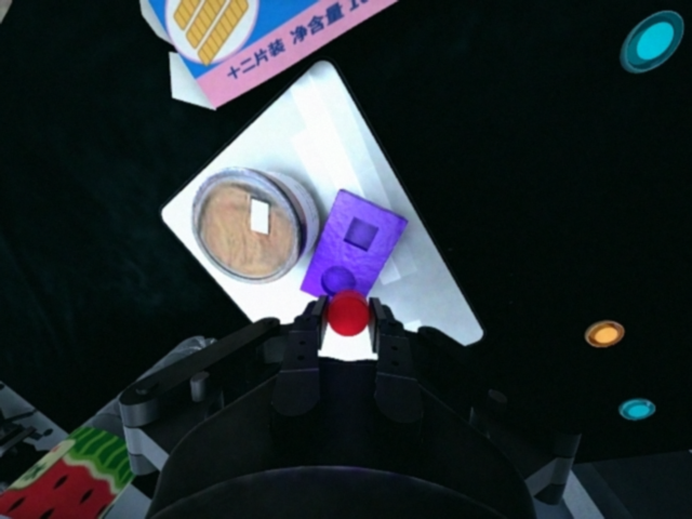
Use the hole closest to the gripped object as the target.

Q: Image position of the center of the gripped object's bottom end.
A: (348,308)
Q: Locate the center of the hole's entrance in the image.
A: (337,282)
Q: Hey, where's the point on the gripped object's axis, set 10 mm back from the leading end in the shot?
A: (348,314)
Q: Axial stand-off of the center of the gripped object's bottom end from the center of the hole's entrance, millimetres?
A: 37.1 mm
